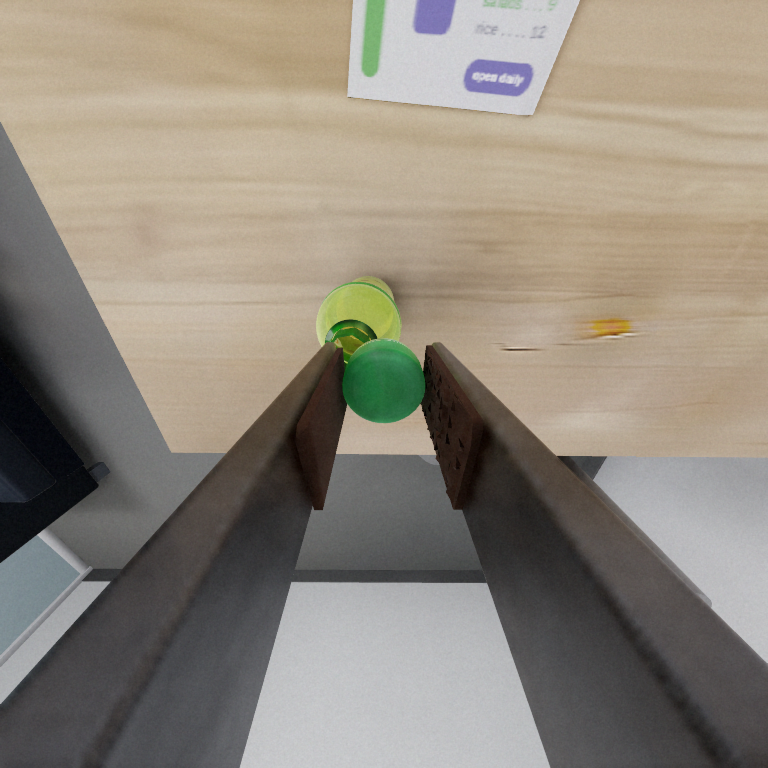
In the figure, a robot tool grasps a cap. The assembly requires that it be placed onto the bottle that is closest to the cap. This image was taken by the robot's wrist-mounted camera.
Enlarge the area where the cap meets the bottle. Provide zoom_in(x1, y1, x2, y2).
zoom_in(250, 230, 470, 450)
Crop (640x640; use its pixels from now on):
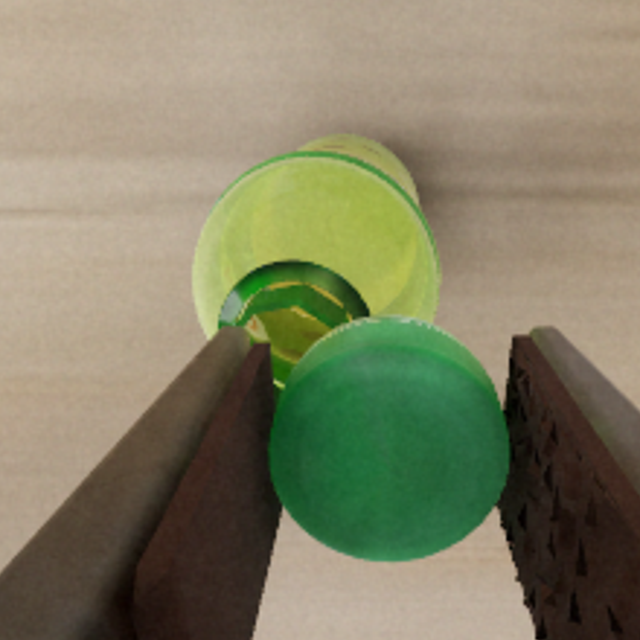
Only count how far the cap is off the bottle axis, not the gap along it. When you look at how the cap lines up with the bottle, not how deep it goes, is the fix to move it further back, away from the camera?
Yes
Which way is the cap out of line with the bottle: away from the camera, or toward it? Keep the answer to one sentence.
It is out of line toward the camera.
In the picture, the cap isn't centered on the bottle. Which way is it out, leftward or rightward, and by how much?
Rightward, 17 mm
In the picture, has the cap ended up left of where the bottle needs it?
No
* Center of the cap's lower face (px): (388, 417)
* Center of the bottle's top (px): (288, 362)
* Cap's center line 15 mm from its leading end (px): (389, 467)
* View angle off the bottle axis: 21.4°
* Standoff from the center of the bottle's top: 34 mm
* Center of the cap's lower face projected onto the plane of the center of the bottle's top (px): (388, 341)
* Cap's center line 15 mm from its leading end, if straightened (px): (388, 469)
